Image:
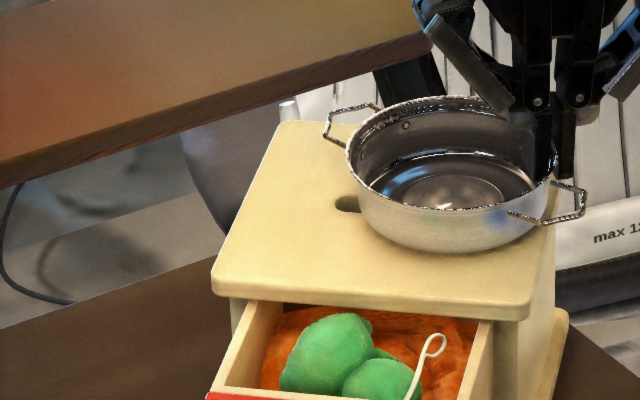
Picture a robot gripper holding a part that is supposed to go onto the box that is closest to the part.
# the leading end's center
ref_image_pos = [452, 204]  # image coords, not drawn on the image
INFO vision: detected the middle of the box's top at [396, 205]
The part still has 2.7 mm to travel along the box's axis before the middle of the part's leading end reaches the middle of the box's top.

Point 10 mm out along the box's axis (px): [396, 187]
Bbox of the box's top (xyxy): [206, 118, 572, 304]
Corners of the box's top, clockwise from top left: [280, 118], [572, 139], [528, 304], [206, 276]
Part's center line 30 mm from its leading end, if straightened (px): [452, 149]
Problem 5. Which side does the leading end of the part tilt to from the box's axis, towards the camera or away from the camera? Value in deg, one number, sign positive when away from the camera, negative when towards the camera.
2.6
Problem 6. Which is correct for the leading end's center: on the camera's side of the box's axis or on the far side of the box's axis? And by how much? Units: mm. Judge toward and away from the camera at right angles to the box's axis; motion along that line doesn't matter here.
Camera's side, 5 mm
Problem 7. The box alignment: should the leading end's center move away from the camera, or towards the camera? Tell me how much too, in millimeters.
Away, 5 mm
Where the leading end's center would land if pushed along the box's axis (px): [452, 209]
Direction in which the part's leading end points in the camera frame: [0.04, 0.83, 0.55]
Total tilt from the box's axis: 2.6°
